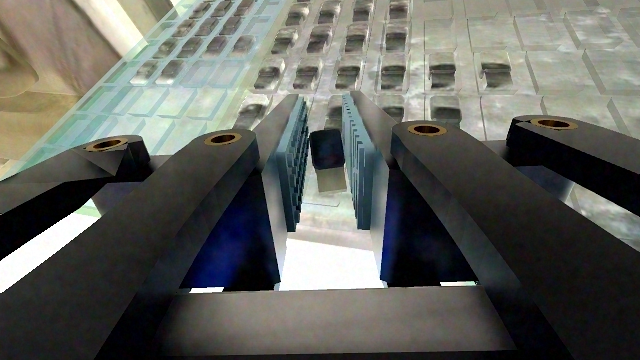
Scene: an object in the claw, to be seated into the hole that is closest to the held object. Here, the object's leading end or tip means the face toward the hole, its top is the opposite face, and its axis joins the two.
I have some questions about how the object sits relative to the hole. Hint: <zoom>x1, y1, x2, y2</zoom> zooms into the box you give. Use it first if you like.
<zoom>250, 100, 380, 230</zoom>
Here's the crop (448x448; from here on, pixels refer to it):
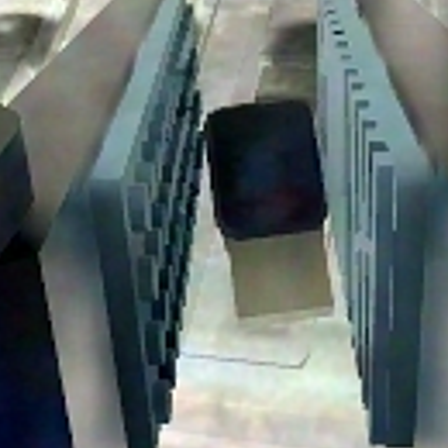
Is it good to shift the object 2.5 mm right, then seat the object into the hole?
No. That move goes the wrong way. Swing the object's top 3 deg left and 15 deg away from the camera, pivoting on its leading end. Roll it 17 deg clockwise, as seen from its top. Move the object 2.5 mm left. Then guide it straight in.
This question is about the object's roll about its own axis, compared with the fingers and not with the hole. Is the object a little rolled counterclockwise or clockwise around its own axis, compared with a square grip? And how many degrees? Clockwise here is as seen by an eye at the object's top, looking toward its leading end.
Counterclockwise, 6 deg
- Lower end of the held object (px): (271, 220)
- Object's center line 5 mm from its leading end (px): (270, 206)
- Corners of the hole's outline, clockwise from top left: (217, 149), (346, 156), (307, 366), (161, 349)
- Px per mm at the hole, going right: 7.2
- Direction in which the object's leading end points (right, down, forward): [0.06, 0.32, 0.95]
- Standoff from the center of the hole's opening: 6.0 mm
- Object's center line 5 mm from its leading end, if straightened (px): (265, 198)
